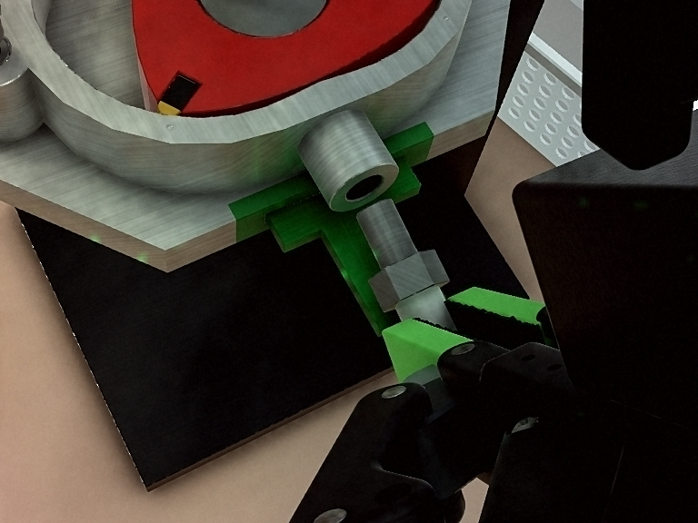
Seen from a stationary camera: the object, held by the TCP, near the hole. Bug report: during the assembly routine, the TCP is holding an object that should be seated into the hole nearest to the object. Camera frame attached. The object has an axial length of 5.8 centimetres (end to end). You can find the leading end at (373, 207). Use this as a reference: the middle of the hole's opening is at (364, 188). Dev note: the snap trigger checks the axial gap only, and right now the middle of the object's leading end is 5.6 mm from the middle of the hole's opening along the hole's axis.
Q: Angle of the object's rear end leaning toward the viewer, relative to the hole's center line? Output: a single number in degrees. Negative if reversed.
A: -8.8

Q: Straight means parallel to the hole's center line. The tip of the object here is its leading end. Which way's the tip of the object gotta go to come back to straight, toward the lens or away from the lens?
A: Away

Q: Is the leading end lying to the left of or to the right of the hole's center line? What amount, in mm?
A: Left, 0.5 mm

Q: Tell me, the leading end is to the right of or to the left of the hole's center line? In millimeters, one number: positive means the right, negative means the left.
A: -0.5

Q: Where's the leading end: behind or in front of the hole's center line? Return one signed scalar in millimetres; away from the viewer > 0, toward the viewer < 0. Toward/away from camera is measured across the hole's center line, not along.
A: 0.1

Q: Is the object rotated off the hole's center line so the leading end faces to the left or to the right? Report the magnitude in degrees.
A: Right, 4.8°

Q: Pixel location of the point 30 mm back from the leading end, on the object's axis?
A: (425, 315)

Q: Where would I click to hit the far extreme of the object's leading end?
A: (375, 210)

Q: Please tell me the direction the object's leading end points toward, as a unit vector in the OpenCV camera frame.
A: [-0.42, -0.89, 0.15]

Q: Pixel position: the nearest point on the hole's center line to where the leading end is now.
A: (375, 206)

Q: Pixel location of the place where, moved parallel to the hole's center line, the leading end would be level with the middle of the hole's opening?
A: (362, 189)

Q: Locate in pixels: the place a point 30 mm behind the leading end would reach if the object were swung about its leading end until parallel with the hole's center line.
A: (433, 307)
